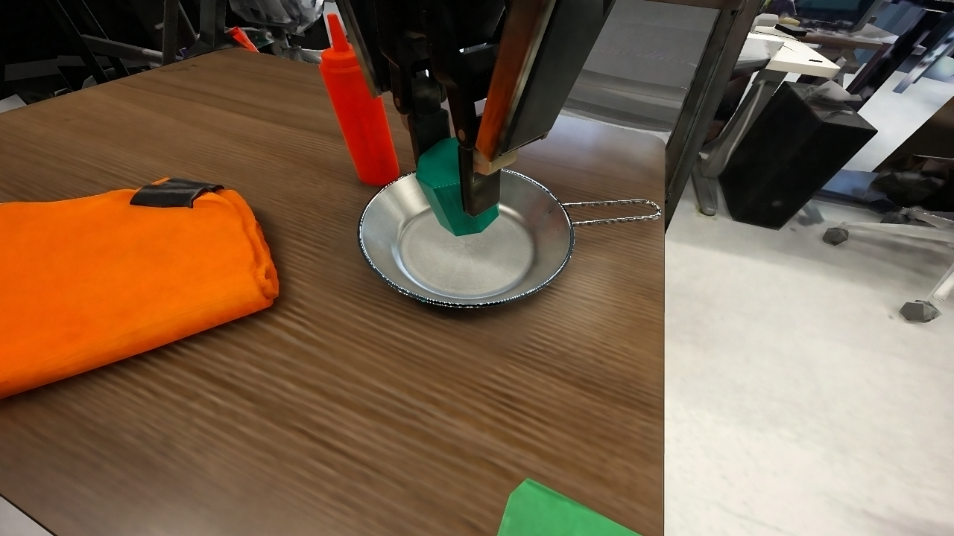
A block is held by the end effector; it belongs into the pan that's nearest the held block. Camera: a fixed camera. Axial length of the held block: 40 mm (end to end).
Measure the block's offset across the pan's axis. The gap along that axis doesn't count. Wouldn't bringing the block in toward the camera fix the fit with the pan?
No

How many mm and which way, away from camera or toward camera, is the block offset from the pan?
2.2 mm toward the camera.

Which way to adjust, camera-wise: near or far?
Far.

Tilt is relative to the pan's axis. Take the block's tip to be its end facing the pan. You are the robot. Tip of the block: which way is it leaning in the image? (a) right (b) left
a

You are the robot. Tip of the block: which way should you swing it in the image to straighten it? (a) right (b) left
b

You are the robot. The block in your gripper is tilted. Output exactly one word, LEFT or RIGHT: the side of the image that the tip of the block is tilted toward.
RIGHT

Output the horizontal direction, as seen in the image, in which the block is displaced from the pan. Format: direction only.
right

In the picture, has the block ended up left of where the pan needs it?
No

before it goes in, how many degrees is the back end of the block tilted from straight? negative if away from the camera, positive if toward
+9°
